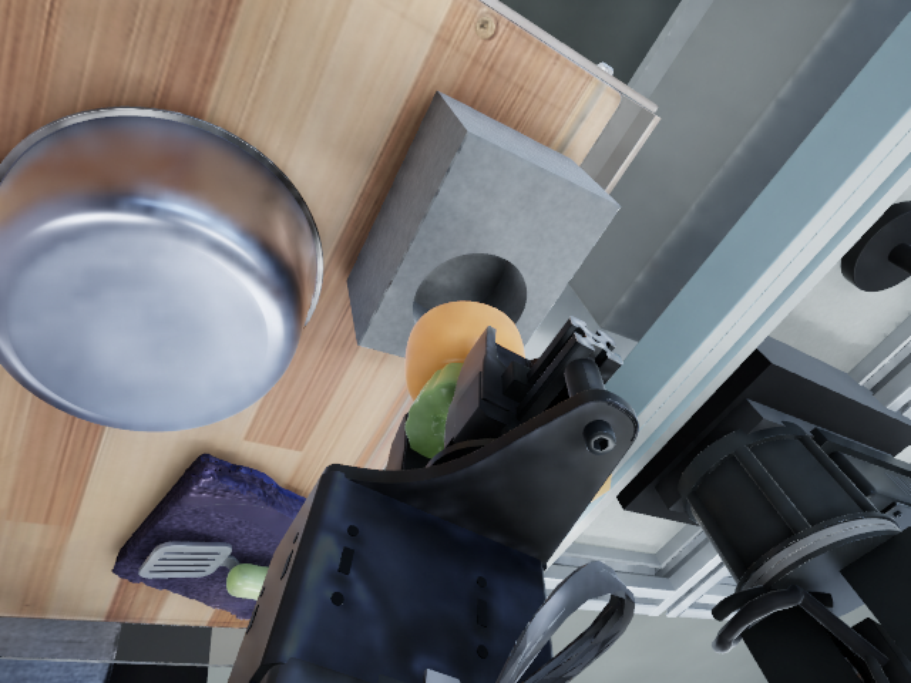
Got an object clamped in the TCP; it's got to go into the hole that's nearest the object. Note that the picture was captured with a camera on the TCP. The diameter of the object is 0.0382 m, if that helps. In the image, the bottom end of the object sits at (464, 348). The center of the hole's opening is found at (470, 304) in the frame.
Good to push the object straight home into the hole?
No. Tilt the object's tail end 11° right and 11° to the far side, pivoting on its leading end. Shift the object 8.0 mm right and 5.2 mm to the far side. Then slide it straight in.

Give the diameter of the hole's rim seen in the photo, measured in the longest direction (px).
117 px

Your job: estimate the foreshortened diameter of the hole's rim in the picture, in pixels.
93 px

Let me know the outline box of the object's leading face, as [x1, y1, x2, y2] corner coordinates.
[408, 299, 521, 394]

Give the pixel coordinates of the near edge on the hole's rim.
(451, 257)

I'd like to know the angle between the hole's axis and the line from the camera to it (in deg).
37°

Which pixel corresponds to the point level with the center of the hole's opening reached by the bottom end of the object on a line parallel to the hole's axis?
(446, 302)
